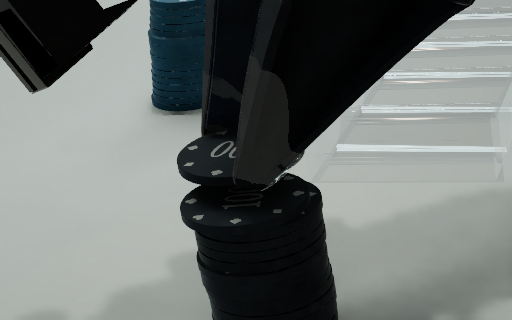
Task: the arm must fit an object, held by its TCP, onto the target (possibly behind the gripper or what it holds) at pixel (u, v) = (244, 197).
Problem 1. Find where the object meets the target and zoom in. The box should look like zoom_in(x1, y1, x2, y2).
zoom_in(110, 40, 330, 260)
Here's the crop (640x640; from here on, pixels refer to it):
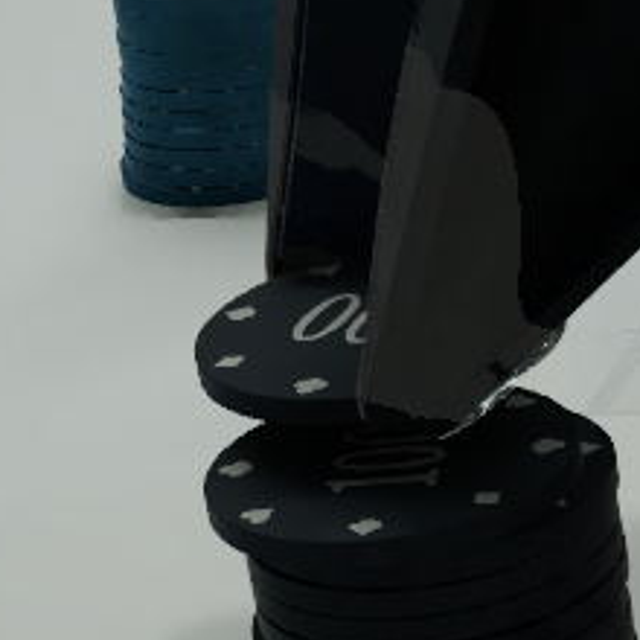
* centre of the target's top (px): (390, 457)
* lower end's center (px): (382, 344)
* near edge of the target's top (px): (403, 536)
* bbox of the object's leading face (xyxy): [199, 269, 566, 426]
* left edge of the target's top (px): (201, 488)
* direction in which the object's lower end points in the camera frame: [0.16, 0.91, 0.39]
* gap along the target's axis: 7.3 mm
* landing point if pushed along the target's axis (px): (393, 409)
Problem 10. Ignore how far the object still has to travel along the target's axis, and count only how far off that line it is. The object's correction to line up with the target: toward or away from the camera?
Toward
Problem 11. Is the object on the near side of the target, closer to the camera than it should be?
No
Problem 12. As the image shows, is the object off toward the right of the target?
Yes
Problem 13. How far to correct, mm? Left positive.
1.1 mm
